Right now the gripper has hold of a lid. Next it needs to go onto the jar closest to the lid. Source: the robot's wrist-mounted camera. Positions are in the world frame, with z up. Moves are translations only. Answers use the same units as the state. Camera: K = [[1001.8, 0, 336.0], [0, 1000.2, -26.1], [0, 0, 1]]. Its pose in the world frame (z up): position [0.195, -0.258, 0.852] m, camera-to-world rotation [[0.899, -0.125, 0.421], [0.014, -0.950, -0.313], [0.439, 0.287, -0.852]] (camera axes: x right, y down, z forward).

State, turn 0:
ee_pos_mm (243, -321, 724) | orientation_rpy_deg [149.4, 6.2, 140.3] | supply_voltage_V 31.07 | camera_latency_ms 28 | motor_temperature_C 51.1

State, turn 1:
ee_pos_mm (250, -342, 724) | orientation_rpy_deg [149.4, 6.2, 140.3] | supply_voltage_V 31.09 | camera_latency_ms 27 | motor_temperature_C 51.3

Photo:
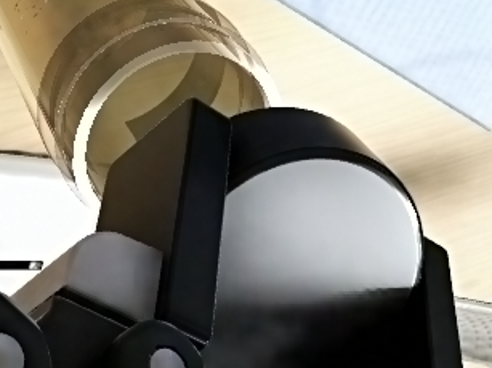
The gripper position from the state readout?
(250, -342, 724)
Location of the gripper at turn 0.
(243, -321, 724)
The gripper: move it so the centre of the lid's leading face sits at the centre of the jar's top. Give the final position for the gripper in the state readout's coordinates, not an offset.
(243, -334, 707)
